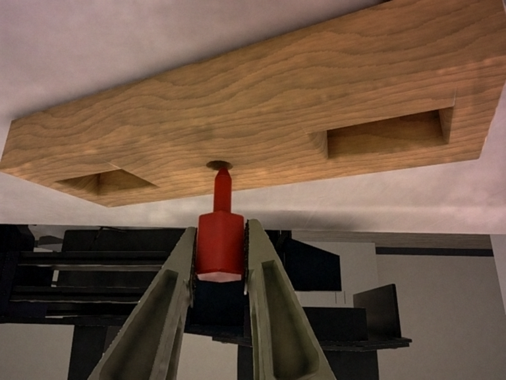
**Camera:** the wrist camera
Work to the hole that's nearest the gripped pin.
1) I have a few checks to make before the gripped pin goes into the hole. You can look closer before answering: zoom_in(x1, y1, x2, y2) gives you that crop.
zoom_in(170, 130, 270, 230)
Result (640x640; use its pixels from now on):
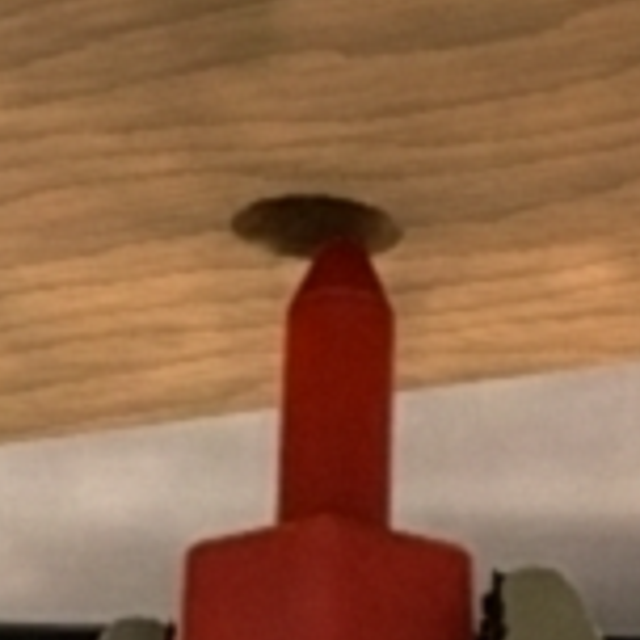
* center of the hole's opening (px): (317,229)
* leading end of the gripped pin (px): (342,247)
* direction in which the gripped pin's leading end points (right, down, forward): [-0.01, -0.90, 0.44]
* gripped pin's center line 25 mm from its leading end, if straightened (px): (322,631)
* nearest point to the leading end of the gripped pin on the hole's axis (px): (316,245)
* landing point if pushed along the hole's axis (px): (343,230)

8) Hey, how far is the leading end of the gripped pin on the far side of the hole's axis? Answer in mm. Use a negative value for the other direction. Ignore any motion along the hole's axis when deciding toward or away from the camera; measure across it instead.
0

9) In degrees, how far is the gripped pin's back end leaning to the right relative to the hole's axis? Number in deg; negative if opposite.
1

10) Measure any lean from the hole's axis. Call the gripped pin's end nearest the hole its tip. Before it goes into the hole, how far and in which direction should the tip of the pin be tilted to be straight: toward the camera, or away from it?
7° toward the camera

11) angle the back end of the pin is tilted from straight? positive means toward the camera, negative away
+7°
